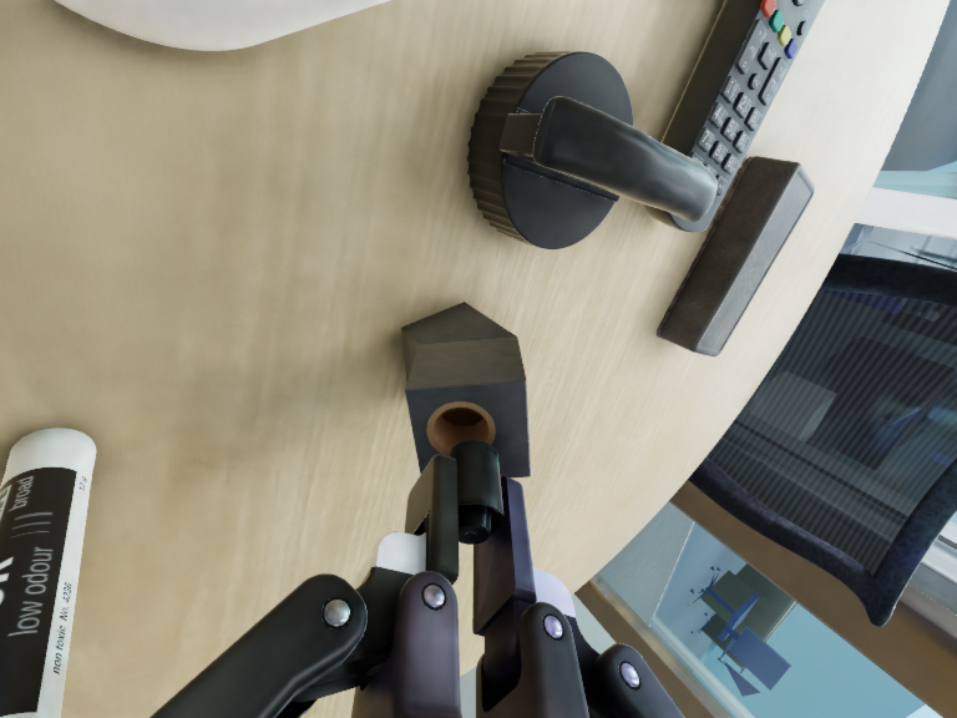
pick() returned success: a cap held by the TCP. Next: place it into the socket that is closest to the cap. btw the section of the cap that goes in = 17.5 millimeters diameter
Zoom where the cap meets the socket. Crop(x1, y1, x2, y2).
crop(340, 350, 560, 570)
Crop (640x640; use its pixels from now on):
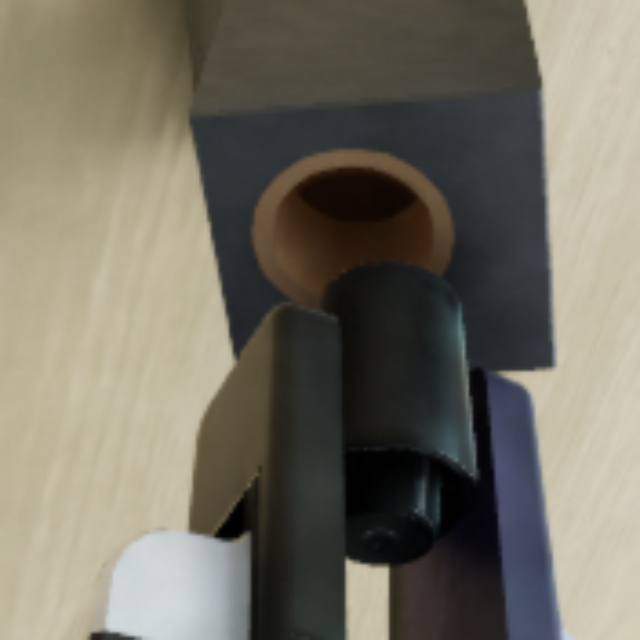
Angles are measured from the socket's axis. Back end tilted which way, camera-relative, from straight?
Away from the camera.
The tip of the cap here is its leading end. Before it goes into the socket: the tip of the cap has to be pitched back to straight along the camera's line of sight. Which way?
Away from the lens
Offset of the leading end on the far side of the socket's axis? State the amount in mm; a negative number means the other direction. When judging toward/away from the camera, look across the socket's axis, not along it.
5.2
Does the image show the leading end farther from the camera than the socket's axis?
yes
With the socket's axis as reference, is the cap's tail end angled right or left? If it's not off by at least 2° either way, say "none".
none
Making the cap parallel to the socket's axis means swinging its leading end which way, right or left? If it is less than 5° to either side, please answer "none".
none
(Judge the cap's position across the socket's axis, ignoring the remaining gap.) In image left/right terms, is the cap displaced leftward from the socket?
No
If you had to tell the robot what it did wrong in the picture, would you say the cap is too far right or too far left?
I'd say it's too far right.
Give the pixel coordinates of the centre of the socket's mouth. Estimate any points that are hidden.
[352, 236]
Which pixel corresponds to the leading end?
[389, 307]
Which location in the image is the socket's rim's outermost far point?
[350, 303]
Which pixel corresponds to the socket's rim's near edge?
[355, 166]
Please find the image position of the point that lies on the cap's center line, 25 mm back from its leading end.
[381, 520]
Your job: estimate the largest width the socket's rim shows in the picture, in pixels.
163 px
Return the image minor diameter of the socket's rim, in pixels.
135 px
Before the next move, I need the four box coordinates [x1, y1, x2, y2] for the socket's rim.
[271, 167, 433, 302]
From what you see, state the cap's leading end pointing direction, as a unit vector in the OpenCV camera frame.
[0.02, -0.61, 0.79]
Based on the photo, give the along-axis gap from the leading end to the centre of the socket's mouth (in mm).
5.5 mm
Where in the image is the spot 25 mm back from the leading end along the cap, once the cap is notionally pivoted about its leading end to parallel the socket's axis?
[385, 479]
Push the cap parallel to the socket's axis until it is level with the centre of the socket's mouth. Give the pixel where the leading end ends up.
[390, 277]
